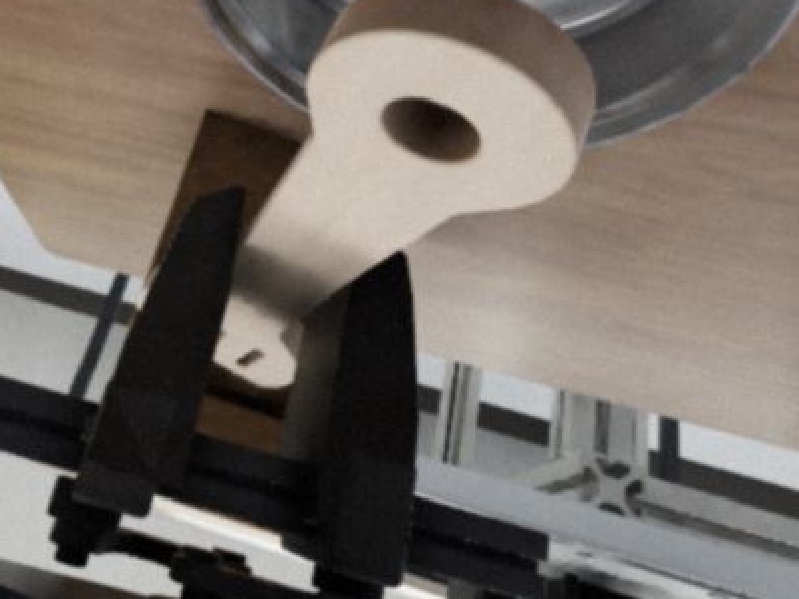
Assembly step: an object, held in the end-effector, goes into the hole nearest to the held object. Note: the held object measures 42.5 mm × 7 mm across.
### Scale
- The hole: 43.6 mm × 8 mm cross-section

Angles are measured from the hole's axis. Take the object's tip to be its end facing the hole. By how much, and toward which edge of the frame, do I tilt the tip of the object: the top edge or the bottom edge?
4° toward the bottom edge
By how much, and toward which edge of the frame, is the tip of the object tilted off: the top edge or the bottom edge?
4° toward the top edge
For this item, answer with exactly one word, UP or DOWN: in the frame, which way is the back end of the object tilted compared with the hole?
DOWN
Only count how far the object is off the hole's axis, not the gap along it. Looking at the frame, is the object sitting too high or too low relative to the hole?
Too high
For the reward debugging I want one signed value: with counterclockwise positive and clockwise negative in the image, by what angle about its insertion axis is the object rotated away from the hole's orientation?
-11°
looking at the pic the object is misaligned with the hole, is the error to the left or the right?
to the left
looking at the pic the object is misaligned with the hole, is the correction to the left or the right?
to the right
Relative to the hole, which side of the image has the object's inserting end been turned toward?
Right
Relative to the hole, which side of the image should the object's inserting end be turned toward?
Left
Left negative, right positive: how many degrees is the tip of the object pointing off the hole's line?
2°
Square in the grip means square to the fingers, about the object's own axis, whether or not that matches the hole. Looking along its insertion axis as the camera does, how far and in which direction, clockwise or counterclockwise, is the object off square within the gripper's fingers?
It's 13° clockwise off square in the fingers.
